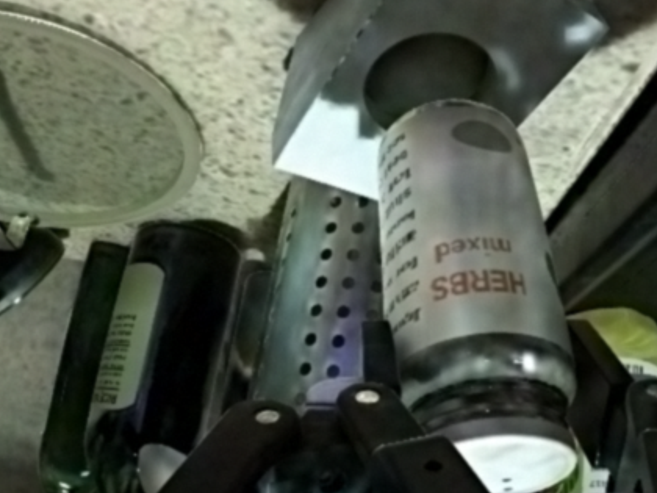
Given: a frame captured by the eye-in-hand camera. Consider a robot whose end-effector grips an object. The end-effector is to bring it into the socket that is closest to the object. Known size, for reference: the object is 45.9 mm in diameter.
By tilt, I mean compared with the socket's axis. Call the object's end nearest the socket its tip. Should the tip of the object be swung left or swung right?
It should be swung left.

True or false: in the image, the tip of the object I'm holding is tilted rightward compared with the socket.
True

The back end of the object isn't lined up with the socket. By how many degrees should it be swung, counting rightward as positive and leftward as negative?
+5°
